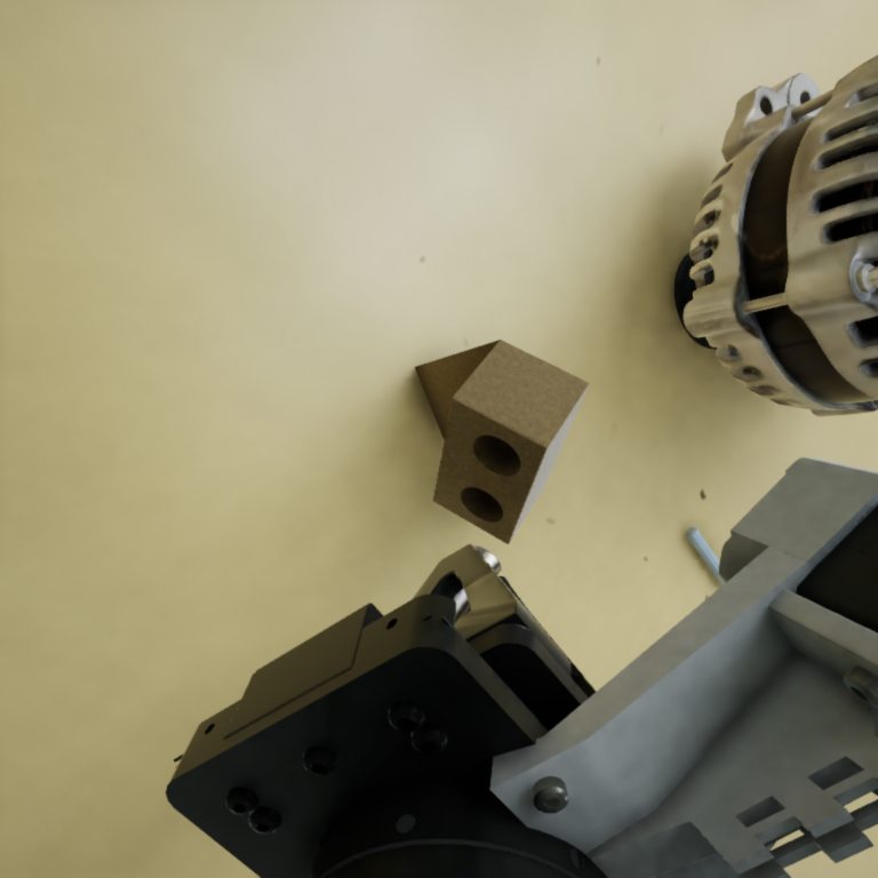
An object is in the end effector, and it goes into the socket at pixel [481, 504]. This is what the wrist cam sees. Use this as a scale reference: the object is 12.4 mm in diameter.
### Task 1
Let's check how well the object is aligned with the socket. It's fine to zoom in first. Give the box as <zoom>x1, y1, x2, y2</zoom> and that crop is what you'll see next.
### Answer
<zoom>450, 470, 610, 630</zoom>
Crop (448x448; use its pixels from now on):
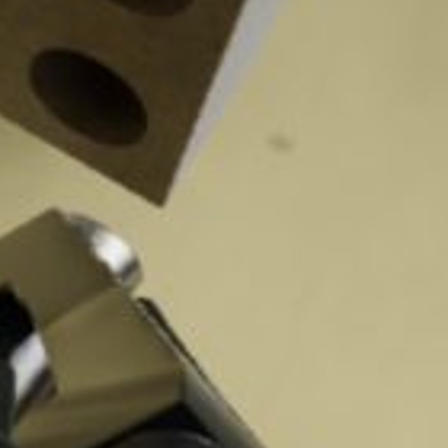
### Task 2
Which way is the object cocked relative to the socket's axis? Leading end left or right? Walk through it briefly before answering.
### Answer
Leading end at [102, 245]
10 mm back along its center line: [54, 309]
If it were straight, that would be at [61, 310]
The difference has a component of 6.4 px left
At about 8.7 px/mm, that's 6.4 / 8.7 = 0.7 mm
Its back end leans asin(0.7 / 10) = 4° that way, so its leading end points right
Answer: Right
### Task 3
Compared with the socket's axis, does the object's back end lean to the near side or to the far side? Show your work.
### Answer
Leading end at [102, 245]
10 mm back along its center line: [54, 309]
If it were straight, that would be at [61, 310]
The difference has a component of 5.2 px to the far side
At about 3.84 px/mm, that's 5.2 / 3.84 = 1.4 mm
Its back end leans asin(1.4 / 10) = 8° that way, so its leading end points to the near side
Answer: Far side
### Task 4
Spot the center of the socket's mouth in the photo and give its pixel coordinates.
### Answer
[87, 98]
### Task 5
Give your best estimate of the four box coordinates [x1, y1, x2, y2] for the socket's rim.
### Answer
[28, 48, 147, 146]
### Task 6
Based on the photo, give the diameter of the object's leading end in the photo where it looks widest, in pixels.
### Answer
106
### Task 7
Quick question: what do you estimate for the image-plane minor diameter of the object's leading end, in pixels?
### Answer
37
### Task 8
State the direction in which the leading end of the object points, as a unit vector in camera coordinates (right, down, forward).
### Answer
[0.60, -0.67, 0.44]
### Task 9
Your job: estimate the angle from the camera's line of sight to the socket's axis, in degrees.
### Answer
58
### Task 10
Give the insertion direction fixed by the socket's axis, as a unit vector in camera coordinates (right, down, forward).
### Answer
[0.52, -0.64, 0.57]
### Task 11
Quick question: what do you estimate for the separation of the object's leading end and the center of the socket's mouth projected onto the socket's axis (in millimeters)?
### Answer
17.1
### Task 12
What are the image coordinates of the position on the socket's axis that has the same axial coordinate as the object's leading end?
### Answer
[19, 197]
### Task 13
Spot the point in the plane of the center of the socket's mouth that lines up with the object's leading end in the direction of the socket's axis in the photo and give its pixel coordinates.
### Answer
[167, 143]
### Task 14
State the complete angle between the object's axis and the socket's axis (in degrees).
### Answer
9
